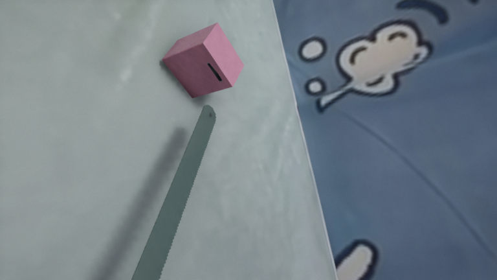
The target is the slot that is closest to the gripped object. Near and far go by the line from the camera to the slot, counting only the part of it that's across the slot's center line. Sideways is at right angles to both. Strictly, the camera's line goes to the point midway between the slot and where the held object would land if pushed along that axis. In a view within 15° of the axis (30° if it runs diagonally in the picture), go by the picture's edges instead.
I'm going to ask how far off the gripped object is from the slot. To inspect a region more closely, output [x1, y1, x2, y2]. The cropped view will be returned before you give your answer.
[140, 60, 260, 180]
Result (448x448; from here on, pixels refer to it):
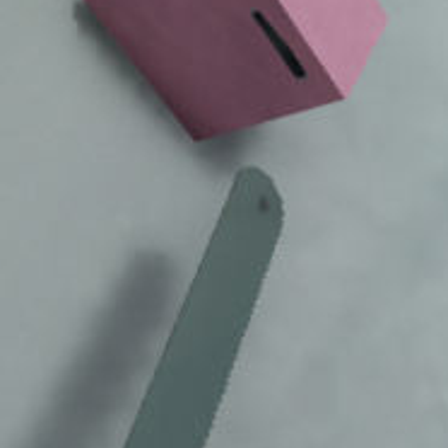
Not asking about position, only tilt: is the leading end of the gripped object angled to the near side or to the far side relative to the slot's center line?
far side
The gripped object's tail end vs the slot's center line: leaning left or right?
right
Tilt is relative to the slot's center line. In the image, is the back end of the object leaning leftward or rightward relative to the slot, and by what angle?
Rightward, 5°
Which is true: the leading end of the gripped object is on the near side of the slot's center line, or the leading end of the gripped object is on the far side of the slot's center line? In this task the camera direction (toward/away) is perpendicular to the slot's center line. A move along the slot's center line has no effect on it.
far side
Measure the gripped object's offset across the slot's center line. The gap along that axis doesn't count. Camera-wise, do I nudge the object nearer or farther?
nearer
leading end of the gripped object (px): (269, 179)
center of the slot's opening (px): (280, 44)
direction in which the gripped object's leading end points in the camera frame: [0.17, -0.70, 0.69]
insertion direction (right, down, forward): [0.30, -0.73, 0.62]
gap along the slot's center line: 2.01 cm
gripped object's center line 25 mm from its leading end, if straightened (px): (204, 296)
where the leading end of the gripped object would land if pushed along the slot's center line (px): (314, 97)
